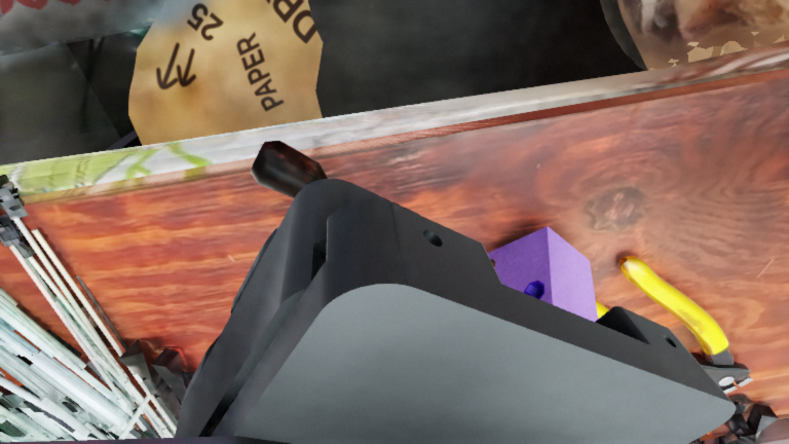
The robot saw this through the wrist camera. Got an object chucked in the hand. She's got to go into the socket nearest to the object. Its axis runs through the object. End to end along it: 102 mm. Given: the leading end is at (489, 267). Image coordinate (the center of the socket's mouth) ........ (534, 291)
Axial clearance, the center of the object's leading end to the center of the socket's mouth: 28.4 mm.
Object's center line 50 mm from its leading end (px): (388, 218)
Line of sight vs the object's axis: 57°
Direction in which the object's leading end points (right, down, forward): [0.86, 0.41, 0.30]
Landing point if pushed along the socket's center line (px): (531, 296)
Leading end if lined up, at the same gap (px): (492, 262)
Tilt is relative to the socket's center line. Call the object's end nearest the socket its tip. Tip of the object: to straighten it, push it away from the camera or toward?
Away
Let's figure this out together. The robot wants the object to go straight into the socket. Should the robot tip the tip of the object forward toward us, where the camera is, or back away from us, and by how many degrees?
Back away from us, 5 degrees.
